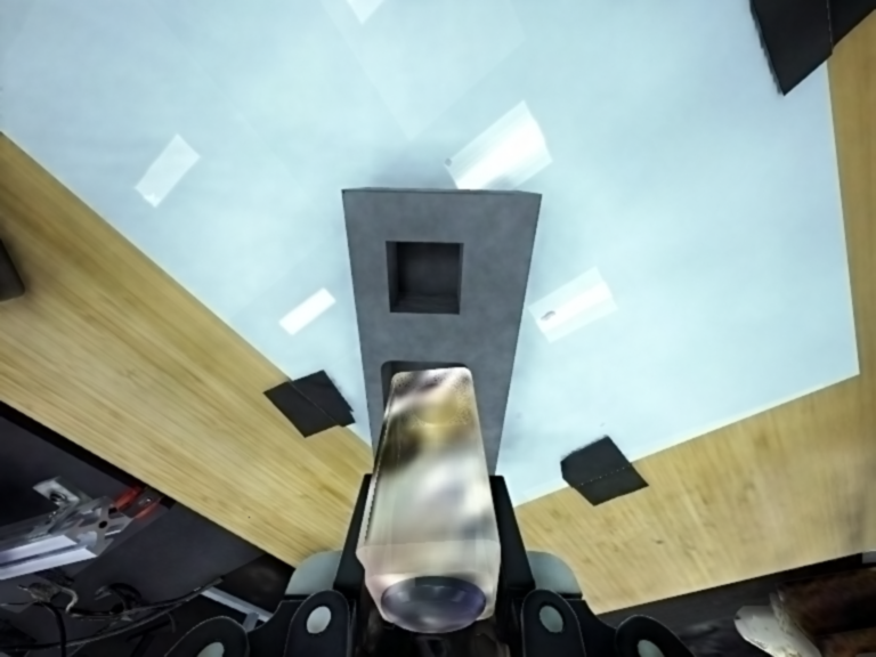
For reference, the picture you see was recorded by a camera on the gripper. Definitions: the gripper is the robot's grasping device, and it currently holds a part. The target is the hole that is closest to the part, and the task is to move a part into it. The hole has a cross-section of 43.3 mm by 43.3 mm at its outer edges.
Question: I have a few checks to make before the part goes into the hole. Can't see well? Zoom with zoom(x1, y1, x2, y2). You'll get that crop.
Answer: zoom(160, 177, 640, 657)
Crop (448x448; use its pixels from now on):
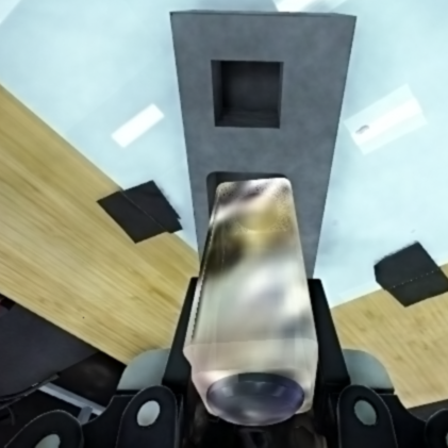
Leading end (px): [256, 207]
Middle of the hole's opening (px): [247, 205]
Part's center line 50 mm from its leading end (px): [256, 299]
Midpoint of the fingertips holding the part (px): [255, 297]
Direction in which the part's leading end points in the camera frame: [0.00, -0.49, 0.87]
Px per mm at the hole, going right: 1.8
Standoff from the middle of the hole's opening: 2.5 mm
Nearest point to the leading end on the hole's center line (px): [247, 208]
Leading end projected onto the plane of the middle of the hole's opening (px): [256, 204]
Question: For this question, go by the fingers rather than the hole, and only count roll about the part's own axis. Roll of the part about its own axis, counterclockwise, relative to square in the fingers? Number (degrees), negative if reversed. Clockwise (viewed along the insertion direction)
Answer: 8
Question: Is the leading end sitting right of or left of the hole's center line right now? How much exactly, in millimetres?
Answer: Right, 5.2 mm
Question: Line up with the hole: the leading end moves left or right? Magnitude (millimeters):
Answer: Left, 5.2 mm
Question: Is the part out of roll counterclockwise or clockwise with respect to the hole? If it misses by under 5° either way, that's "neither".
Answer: Counterclockwise
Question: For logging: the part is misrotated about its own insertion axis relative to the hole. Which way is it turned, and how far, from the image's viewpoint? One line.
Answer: counterclockwise 7 degrees
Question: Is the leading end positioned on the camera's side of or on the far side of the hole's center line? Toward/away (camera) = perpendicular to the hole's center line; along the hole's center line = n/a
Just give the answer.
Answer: Camera's side
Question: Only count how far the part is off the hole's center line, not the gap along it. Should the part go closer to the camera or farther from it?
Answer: Farther
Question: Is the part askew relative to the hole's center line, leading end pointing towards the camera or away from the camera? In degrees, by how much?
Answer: Towards, 2°
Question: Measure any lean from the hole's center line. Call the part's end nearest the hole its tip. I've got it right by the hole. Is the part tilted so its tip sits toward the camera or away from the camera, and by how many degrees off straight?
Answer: Tip toward the camera, 2°
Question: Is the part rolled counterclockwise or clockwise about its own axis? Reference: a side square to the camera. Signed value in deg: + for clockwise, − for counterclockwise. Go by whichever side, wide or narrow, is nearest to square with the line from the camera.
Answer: -7
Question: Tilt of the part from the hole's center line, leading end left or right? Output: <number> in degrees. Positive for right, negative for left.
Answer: -2
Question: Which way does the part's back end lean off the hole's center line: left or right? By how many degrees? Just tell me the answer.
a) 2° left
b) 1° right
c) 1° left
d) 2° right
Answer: d
